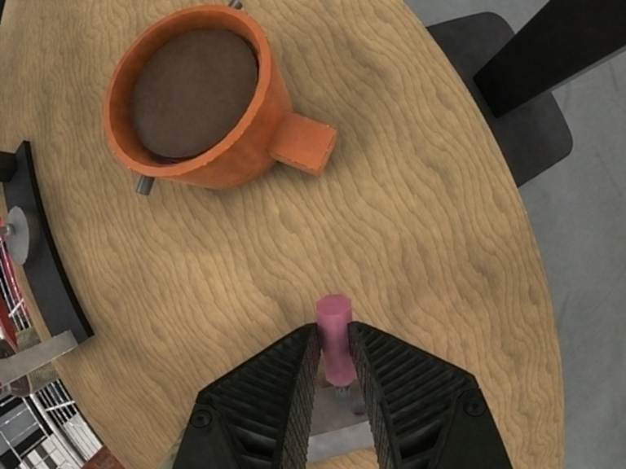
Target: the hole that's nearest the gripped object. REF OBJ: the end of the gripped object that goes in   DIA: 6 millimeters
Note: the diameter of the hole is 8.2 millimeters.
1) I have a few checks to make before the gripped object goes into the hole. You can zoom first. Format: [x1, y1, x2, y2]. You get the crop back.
[310, 350, 410, 450]
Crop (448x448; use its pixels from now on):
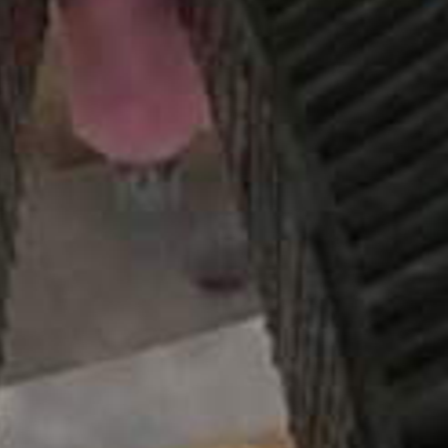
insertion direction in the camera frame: [0.12, 0.88, 0.47]
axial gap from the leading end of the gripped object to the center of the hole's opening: 1 mm
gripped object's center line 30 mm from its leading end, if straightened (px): [137, 50]
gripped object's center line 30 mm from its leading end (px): [131, 27]
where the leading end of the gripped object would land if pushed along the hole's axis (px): [152, 222]
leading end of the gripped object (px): [151, 217]

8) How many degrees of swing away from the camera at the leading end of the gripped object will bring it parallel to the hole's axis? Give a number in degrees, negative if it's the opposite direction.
5

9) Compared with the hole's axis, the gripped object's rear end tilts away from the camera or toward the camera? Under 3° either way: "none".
away
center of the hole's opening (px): [221, 259]

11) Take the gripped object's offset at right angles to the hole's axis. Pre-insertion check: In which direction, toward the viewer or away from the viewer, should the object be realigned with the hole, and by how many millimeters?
Toward the viewer, 5 mm

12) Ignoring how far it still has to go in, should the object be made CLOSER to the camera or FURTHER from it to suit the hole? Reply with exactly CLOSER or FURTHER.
CLOSER
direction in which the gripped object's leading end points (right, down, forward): [0.13, 0.91, 0.38]
